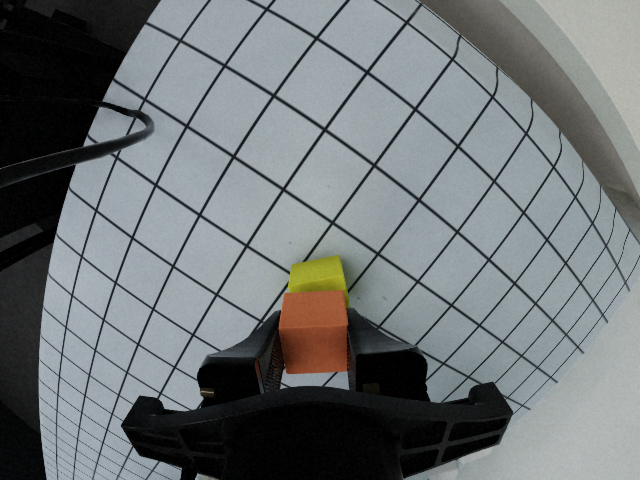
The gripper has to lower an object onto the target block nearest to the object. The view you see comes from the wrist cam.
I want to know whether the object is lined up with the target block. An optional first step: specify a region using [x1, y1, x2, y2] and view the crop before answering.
[240, 220, 390, 370]
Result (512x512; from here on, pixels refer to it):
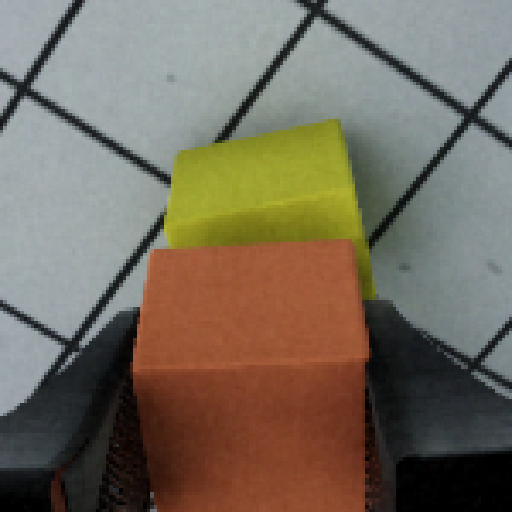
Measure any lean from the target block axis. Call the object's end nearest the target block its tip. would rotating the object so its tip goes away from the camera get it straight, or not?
yes
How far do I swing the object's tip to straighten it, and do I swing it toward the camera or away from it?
5°, away from the camera
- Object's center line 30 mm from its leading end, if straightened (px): [258, 424]
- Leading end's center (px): [257, 321]
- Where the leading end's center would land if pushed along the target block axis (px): [257, 308]
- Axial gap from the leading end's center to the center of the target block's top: 4.5 mm
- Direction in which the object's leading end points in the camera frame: [-0.01, -0.39, 0.92]
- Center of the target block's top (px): [278, 291]
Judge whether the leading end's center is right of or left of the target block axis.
Left
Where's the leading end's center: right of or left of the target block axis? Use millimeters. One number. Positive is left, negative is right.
+3.9
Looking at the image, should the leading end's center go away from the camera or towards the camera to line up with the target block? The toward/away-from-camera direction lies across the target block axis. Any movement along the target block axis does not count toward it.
Towards
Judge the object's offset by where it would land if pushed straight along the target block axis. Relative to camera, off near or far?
Far
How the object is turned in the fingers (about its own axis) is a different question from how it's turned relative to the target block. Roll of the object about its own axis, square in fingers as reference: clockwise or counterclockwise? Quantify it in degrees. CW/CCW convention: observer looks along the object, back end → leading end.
0 deg
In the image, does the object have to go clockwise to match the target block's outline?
No.
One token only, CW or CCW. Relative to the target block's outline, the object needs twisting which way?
CCW
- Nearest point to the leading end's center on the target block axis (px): [279, 304]
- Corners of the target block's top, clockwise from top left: [160, 225], [355, 186], [388, 351], [208, 386]
